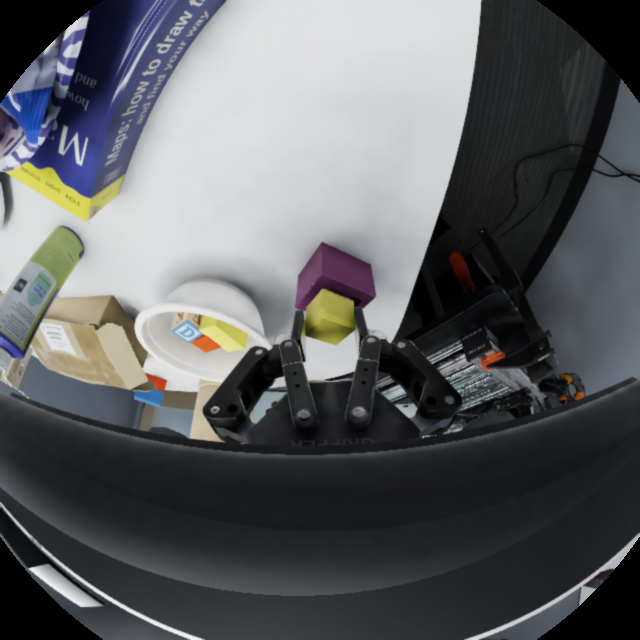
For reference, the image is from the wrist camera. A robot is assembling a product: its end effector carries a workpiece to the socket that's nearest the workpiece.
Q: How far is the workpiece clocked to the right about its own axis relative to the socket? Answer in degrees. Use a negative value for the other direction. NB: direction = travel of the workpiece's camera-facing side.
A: +0.6
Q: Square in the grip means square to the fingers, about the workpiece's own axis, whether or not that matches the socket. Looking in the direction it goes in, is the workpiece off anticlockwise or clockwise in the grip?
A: clockwise
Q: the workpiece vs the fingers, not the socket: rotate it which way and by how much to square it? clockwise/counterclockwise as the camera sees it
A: counterclockwise, 33.6°
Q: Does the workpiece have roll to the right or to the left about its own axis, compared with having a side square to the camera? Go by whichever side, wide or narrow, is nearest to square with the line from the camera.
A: right
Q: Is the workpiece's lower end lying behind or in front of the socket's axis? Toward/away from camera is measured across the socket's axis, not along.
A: in front
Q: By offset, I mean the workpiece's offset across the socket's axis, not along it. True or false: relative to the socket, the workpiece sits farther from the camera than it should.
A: False
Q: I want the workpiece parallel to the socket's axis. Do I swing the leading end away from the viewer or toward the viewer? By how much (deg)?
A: 0.4° away
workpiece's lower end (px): [329, 303]
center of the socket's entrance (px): [338, 304]
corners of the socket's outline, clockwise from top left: [331, 288], [363, 300], [344, 318], [314, 308]
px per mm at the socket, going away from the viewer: 0.8
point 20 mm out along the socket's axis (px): [339, 323]
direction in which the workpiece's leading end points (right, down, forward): [0.02, -0.81, 0.58]
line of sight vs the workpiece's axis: 50.9°
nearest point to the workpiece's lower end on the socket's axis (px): [338, 311]
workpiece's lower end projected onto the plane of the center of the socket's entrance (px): [329, 296]
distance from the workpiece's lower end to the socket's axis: 12.3 mm
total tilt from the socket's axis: 0.8°
